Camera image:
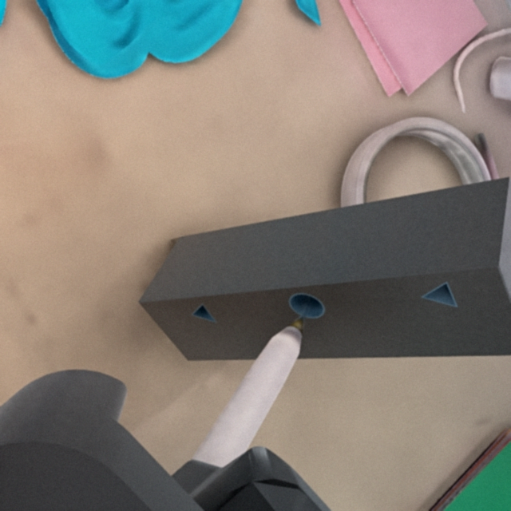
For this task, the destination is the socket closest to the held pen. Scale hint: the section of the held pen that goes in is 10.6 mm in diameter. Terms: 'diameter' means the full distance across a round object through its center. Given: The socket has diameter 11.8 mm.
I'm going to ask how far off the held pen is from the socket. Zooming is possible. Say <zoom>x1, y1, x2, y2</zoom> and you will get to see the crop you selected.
<zoom>220, 240, 400, 420</zoom>
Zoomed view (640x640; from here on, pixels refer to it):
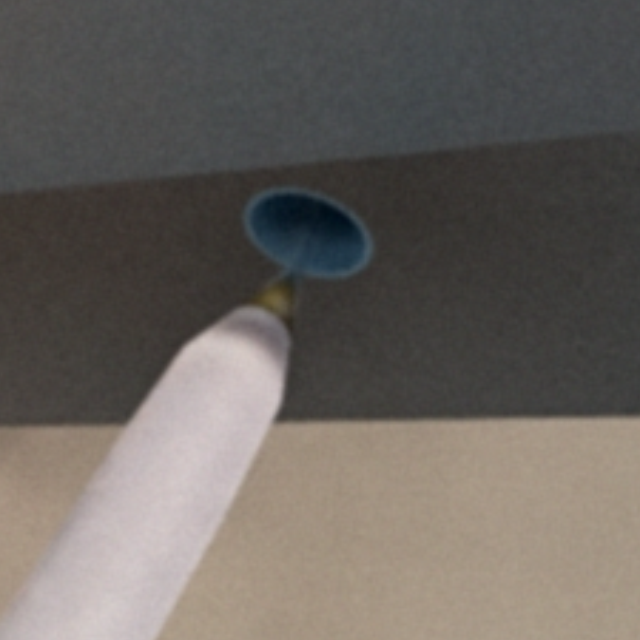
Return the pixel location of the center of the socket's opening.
(307, 233)
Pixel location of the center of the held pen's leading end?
(297, 268)
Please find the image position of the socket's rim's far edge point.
(294, 267)
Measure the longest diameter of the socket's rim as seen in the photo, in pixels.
122 px
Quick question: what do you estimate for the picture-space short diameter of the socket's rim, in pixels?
72 px
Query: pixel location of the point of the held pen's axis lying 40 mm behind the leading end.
(116, 565)
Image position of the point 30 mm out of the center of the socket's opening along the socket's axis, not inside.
(206, 487)
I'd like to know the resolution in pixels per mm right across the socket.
10.4
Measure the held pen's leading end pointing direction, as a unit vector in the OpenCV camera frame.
[0.42, -0.50, 0.76]
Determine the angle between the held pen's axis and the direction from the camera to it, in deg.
43°
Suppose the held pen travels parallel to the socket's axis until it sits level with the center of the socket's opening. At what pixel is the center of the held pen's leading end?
(320, 209)
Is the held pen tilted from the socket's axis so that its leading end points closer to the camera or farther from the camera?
Farther
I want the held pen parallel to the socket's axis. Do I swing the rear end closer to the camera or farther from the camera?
Farther
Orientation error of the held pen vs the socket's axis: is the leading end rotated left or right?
Right
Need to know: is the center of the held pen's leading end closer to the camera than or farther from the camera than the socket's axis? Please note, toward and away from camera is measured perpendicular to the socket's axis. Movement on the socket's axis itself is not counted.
Closer
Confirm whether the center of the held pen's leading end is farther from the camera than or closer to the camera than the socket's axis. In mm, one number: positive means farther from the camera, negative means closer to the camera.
-4.3
